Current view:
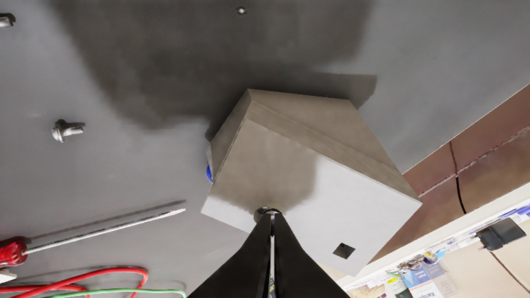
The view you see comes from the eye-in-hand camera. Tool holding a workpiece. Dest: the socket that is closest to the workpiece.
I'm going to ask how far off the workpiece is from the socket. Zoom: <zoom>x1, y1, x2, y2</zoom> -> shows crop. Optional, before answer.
<zoom>210, 160, 310, 260</zoom>
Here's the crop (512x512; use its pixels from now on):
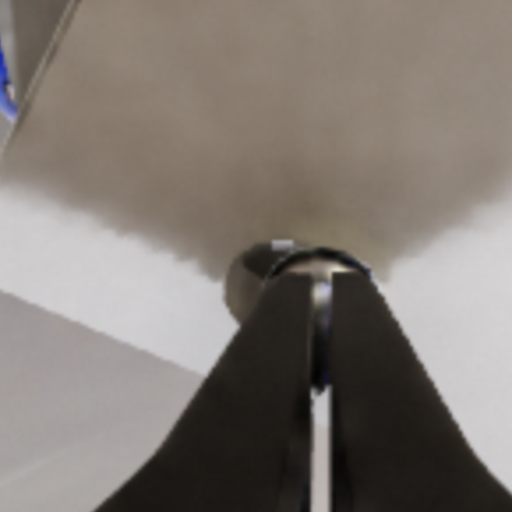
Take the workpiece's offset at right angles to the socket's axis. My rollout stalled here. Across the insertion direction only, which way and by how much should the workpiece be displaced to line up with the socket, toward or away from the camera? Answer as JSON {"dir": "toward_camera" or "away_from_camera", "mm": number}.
{"dir": "away_from_camera", "mm": 2}
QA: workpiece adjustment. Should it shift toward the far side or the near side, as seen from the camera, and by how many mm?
Far side, 2 mm
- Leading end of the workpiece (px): (322, 287)
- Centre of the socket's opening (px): (285, 292)
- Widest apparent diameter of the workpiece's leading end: 119 px
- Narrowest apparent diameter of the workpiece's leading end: 96 px
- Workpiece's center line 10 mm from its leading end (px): (316, 367)
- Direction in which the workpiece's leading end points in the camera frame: [0.08, -0.40, 0.91]
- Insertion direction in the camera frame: [0.07, -0.42, 0.90]
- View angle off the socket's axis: 39°
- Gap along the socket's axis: 2 mm
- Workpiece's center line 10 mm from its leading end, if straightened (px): (316, 369)
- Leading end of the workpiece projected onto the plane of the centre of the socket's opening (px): (323, 273)
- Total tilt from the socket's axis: 1°
